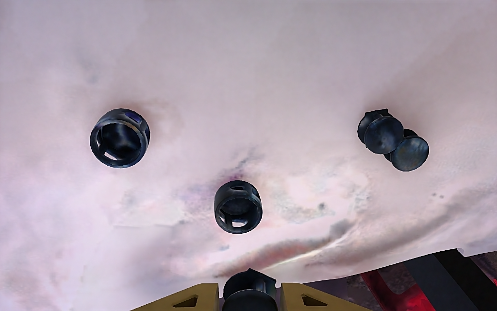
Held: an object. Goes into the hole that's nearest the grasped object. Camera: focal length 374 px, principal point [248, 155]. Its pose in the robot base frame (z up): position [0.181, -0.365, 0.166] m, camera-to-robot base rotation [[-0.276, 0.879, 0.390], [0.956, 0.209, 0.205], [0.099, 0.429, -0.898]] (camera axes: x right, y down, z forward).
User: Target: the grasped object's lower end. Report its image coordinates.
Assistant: [249, 291]
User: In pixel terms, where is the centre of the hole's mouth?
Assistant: [239, 215]
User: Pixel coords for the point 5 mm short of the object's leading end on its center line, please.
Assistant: [249, 306]
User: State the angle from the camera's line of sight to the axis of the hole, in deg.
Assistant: 35
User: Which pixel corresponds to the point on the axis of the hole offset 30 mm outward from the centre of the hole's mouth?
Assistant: [247, 280]
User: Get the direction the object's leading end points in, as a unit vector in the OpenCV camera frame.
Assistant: [0.00, -0.41, 0.91]
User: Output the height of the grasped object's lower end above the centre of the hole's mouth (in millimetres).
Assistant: 35.4
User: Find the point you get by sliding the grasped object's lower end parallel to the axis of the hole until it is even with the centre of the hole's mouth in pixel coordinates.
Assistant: [238, 211]
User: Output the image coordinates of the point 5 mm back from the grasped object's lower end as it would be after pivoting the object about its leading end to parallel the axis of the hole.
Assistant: [251, 307]
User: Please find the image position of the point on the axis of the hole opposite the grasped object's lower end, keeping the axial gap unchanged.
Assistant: [249, 296]
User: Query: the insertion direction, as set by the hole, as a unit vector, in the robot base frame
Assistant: [0.00, 0.00, -1.00]
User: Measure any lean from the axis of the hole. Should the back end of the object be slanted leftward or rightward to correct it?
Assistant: It should be slanted rightward.
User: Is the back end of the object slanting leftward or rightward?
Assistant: It slants leftward.
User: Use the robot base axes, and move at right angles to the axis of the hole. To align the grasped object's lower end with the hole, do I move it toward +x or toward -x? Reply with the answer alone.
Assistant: +x
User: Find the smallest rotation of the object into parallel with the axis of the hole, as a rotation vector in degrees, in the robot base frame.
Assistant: [-6, 0, 0]
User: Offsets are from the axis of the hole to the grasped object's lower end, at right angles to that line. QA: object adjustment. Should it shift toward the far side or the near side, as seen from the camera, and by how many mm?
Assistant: Far side, 1.7 mm
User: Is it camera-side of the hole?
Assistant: Yes.
